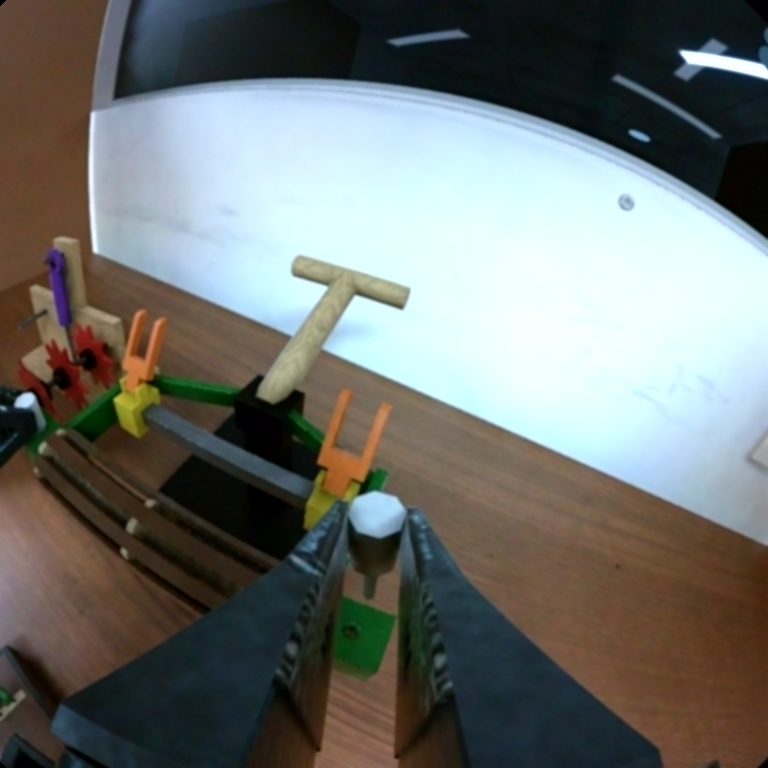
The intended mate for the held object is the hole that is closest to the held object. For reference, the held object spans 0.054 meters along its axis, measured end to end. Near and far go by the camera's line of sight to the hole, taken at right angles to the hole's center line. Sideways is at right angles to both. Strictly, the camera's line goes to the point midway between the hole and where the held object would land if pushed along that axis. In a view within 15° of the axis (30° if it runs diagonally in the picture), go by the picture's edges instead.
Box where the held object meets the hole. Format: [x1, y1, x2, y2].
[300, 530, 430, 660]
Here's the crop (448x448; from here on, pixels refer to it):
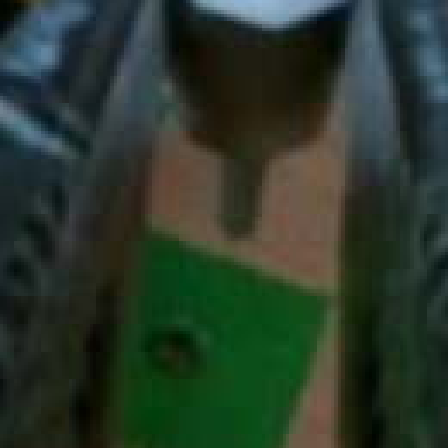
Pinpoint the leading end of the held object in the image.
x=236, y=235
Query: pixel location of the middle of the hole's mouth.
x=177, y=347
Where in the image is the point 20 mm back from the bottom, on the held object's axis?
x=245, y=153
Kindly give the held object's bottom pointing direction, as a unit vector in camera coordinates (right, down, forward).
[-0.07, 0.83, 0.55]
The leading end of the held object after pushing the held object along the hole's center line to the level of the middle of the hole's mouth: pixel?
x=198, y=305
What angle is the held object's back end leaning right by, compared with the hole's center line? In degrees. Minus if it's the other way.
-8
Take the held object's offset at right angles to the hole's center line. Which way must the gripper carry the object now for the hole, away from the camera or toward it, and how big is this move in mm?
Toward the camera, 6.2 mm.
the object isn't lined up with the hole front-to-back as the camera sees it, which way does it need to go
forward, toward the camera
